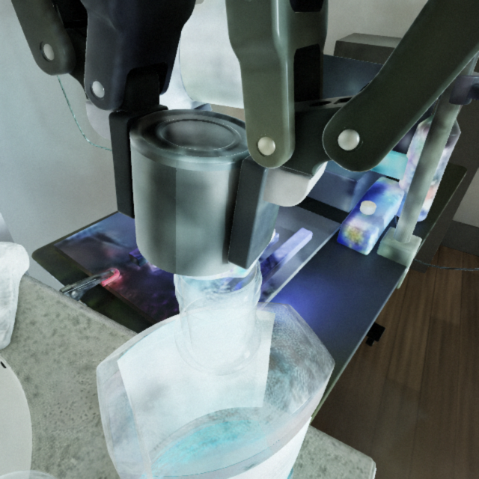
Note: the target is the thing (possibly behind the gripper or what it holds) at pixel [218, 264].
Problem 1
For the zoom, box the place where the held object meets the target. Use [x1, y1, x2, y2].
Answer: [0, 40, 290, 330]
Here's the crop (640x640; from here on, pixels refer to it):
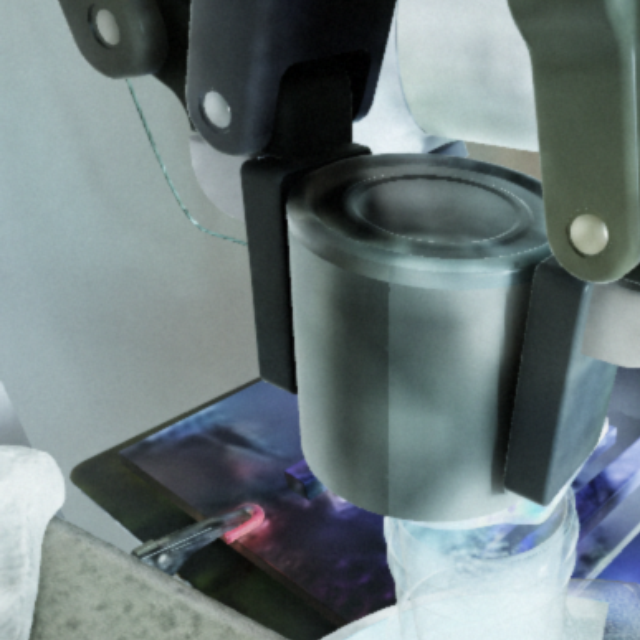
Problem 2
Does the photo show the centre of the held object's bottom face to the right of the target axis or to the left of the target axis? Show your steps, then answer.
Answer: Bottom at (431, 437), target at (482, 496)
Gap along the axis ≈ 14.1 mm
Pushed straight on, it lands at (434, 497)
Its miss has a component of 48.1 px left
Scale that way ≈ 5.46 px/mm
Offset = 48.1 / 5.46 = 8.8 mm
=> Left
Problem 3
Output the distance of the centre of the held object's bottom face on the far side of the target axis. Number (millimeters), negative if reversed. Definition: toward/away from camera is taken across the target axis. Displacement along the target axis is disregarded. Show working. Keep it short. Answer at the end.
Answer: Bottom at (431, 437), target at (482, 496)
Gap along the axis ≈ 14.1 mm
Pushed straight on, it lands at (434, 497)
Its miss has a component of 0.4 px to the near side
Scale that way ≈ 3.66 px/mm
Offset = 0.4 / 3.66 = 0.1 mm
=> -0.1
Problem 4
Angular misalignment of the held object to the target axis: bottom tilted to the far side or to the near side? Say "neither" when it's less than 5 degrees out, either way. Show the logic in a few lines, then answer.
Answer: If it were straight, the held object would be seen about 52° from end-on
It's seen about 52° from end-on
Its top leans 52 - 52 = 0°
=> neither
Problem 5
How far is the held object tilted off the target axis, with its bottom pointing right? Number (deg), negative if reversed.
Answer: -4
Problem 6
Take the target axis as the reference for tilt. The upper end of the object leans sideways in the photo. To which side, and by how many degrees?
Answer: Right, 4°
